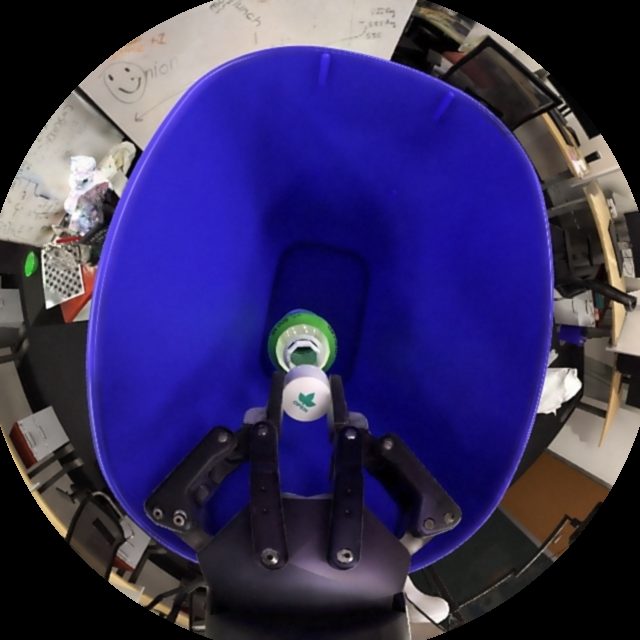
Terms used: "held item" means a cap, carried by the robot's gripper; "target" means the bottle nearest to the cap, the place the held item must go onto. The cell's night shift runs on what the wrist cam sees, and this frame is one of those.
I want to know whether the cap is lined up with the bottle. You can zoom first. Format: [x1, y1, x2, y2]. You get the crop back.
[260, 310, 370, 420]
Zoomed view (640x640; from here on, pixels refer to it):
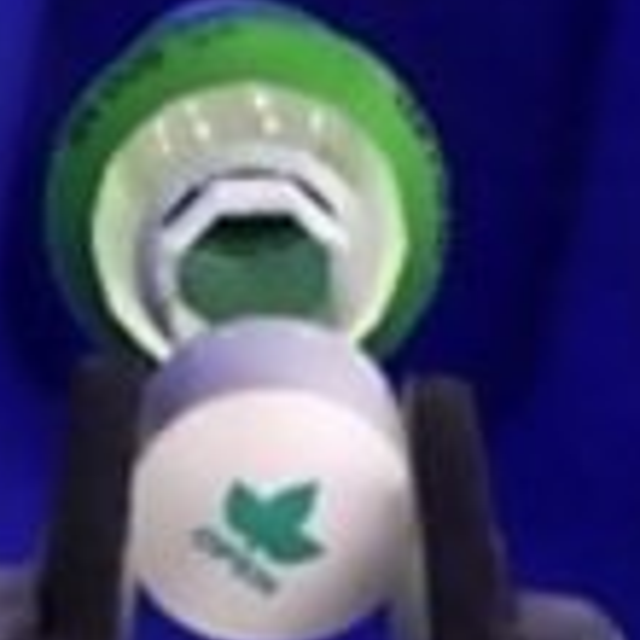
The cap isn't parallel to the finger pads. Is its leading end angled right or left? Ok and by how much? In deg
Left, 0.1°
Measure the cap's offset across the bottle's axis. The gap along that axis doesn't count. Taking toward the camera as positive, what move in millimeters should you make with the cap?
13.5 mm
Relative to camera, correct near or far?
Near
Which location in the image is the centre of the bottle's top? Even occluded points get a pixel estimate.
(256, 295)
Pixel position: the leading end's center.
(267, 440)
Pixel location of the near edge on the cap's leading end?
(253, 316)
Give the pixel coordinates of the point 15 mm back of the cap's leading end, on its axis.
(269, 500)
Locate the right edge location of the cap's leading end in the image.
(399, 427)
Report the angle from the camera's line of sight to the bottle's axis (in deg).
13.5°
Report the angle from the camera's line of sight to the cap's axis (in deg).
24.6°
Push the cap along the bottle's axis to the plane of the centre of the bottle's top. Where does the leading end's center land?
(263, 402)
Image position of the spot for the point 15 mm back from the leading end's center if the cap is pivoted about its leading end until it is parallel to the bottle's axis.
(272, 489)
